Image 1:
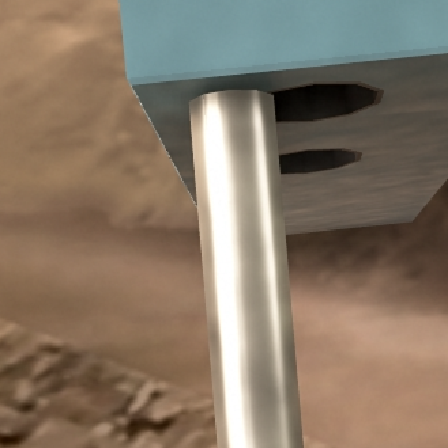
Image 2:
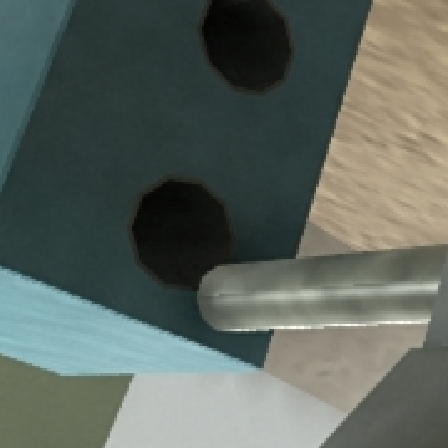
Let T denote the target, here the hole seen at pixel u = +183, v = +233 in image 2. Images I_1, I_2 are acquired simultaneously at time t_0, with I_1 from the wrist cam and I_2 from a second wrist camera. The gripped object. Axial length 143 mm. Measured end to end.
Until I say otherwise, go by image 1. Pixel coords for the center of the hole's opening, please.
(312, 103)
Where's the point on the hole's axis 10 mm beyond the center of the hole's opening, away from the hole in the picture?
(322, 194)
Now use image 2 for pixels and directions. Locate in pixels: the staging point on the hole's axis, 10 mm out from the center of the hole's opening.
(228, 227)
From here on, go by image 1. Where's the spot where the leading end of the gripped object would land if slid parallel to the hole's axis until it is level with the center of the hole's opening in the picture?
(231, 96)
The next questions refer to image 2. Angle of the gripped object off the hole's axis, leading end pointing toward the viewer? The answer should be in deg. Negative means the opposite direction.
1
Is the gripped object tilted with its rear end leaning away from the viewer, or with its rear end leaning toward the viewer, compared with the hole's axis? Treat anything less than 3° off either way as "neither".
neither
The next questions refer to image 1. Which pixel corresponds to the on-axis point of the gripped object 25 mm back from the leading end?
(252, 344)
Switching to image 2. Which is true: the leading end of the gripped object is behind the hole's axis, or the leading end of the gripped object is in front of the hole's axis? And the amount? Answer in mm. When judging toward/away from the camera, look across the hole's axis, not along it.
Behind, 5 mm
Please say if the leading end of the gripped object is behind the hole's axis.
Yes
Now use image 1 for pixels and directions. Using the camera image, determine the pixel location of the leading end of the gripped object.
(231, 102)
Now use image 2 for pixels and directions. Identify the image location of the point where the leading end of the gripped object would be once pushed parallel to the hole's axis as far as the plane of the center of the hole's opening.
(223, 298)
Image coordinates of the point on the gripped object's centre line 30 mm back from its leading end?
(377, 287)
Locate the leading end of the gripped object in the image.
(225, 298)
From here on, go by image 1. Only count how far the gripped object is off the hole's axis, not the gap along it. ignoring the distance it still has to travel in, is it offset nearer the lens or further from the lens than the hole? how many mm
nearer the lens, 6 mm
